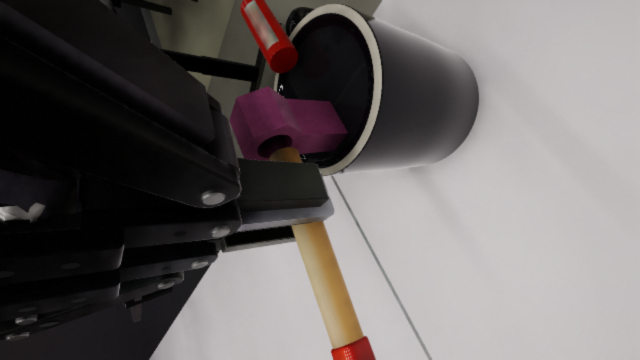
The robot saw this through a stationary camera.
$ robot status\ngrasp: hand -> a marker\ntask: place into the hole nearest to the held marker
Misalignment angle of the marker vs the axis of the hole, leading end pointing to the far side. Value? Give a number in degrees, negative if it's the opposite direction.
3
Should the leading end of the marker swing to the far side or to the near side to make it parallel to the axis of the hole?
Near side
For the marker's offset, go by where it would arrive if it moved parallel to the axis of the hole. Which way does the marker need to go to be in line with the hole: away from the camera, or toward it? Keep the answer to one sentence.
It needs to go toward the camera.
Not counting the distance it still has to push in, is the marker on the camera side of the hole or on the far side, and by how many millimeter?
On the far side, 9 mm.
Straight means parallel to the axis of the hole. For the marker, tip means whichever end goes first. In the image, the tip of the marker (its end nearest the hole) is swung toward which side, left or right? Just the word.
right
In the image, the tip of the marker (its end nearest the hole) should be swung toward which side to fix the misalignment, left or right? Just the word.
left
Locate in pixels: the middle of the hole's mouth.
(275,146)
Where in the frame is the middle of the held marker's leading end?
(283,156)
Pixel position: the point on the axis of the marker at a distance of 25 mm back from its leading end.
(301,207)
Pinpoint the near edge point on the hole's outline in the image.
(270,137)
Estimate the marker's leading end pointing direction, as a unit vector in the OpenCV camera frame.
[-0.33, -0.84, 0.42]
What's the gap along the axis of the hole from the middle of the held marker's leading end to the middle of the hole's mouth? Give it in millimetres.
1 mm
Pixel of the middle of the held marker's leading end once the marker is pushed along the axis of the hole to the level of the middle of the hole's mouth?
(283,154)
